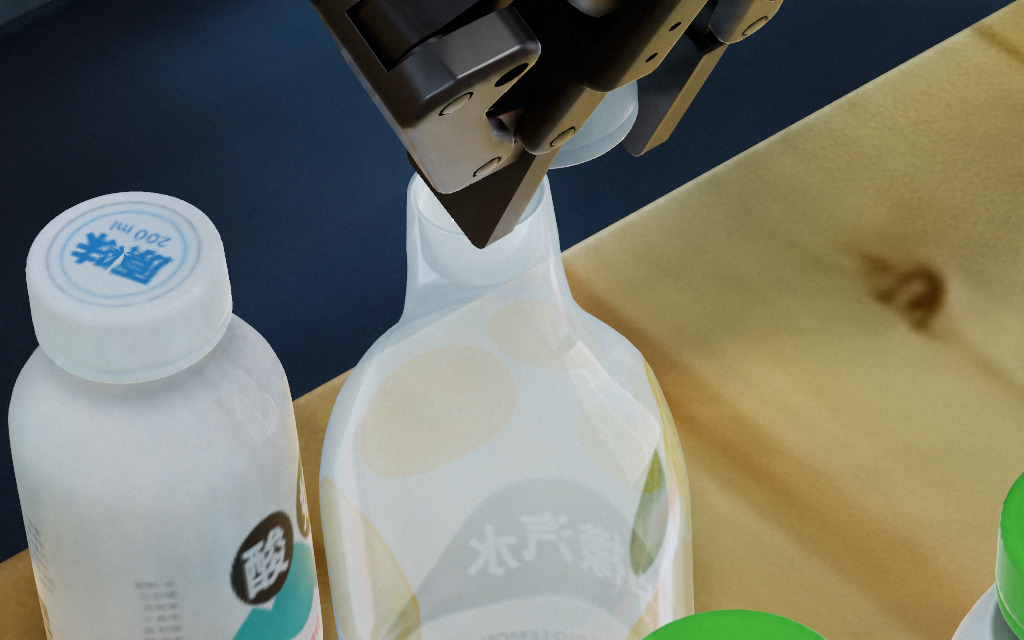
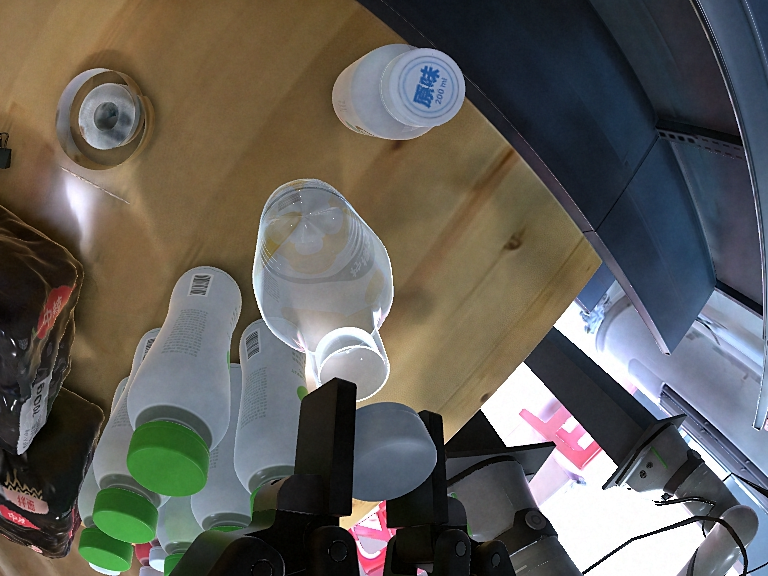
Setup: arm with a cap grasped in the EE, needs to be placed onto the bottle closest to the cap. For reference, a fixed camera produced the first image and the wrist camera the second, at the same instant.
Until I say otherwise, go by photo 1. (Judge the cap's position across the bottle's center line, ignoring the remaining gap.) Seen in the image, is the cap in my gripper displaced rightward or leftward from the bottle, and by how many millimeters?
Rightward, 13.1 mm
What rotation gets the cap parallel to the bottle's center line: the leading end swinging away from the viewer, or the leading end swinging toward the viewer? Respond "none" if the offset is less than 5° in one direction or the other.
none
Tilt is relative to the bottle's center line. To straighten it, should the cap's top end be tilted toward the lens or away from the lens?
Toward the lens, 2 degrees.
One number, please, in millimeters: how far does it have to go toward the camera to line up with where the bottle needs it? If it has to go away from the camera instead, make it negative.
-0.9 mm
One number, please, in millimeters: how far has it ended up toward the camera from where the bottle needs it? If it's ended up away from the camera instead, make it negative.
+0.9 mm
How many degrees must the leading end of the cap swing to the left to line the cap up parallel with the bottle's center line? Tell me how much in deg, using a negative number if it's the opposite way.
2
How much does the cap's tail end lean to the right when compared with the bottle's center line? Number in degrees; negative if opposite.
-2
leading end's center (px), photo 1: (549, 113)
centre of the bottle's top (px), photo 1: (478, 191)
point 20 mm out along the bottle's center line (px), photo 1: (470, 102)
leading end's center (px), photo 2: (375, 437)
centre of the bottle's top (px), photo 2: (353, 374)
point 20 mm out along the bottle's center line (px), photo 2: (367, 418)
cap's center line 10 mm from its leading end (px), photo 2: (385, 461)
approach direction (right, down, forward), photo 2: [-0.27, -0.43, 0.86]
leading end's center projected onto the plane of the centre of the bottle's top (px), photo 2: (363, 402)
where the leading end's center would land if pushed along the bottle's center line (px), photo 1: (554, 188)
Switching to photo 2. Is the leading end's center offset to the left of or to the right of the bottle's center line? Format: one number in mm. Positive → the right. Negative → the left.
0.3
